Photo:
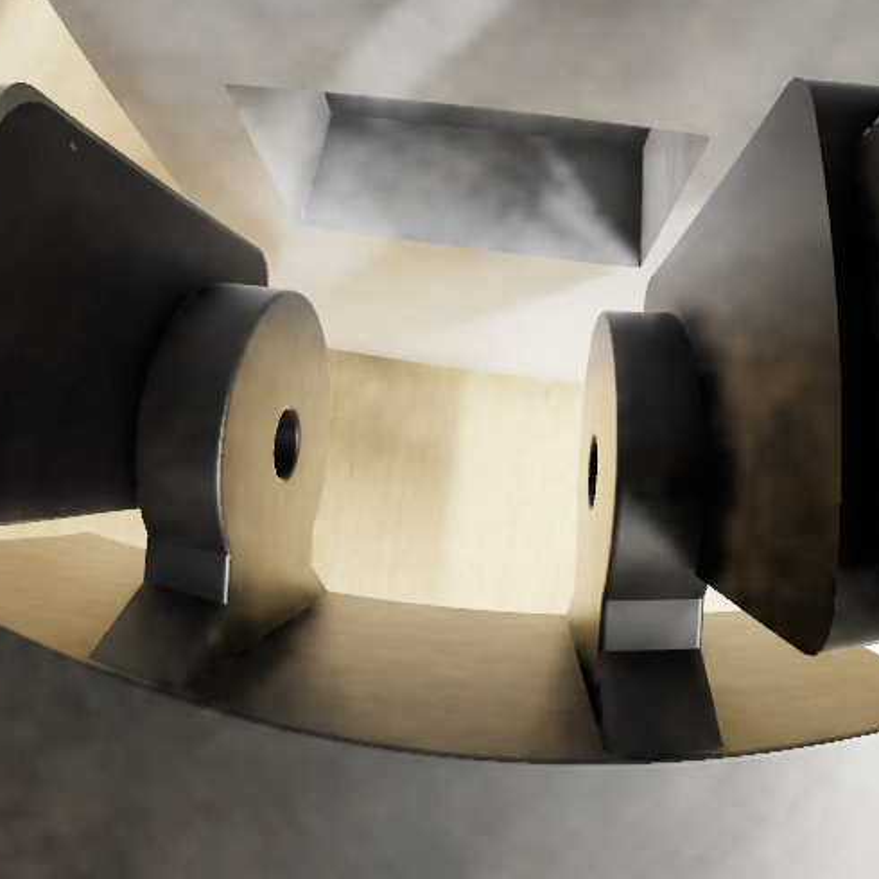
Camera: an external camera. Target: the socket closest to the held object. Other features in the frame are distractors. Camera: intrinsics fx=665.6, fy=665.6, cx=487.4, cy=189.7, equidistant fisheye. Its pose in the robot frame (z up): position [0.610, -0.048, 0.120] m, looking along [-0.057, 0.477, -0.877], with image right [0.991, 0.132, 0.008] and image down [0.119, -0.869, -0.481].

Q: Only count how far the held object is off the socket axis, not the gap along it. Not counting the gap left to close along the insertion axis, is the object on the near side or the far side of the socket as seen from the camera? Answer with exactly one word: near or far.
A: near

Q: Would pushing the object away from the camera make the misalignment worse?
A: No

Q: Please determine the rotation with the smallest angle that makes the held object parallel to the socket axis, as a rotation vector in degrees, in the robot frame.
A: [-7, 0, -4]

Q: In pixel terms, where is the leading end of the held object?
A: [447, 305]

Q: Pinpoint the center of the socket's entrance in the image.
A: [461, 189]

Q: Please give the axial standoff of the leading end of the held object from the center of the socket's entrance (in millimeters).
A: 11.4

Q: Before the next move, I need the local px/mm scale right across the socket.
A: 11.4

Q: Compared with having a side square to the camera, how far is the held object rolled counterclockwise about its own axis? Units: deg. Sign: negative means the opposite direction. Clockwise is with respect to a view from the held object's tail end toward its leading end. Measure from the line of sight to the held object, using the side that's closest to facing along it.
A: +7.1

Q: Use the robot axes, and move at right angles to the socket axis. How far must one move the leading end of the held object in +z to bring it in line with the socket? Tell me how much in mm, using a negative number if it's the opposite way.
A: -2.2

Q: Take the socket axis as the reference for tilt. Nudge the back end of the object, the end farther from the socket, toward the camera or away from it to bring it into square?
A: Toward the camera

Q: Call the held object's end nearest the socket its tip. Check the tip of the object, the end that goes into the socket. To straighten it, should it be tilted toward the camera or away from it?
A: Away from it

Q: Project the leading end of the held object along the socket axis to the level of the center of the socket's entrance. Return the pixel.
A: [469, 178]

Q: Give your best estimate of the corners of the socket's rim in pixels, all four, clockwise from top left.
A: [222, 83], [711, 136], [640, 268], [297, 225]

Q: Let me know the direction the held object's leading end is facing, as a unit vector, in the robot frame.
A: [-0.06, 0.99, 0.11]

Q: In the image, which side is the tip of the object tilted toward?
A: Left

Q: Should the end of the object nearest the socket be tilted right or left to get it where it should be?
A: right

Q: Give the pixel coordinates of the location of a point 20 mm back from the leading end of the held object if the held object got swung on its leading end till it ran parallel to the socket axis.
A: [406, 565]

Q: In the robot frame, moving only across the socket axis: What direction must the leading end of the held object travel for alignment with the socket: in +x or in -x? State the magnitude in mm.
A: 0.7 mm -x

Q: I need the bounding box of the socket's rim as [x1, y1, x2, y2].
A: [222, 83, 711, 268]

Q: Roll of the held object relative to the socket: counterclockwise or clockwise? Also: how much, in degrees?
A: 2.3° counterclockwise

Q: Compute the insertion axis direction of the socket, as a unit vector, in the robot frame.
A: [0.00, 1.00, 0.00]

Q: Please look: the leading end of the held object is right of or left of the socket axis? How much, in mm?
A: 0.4 mm right
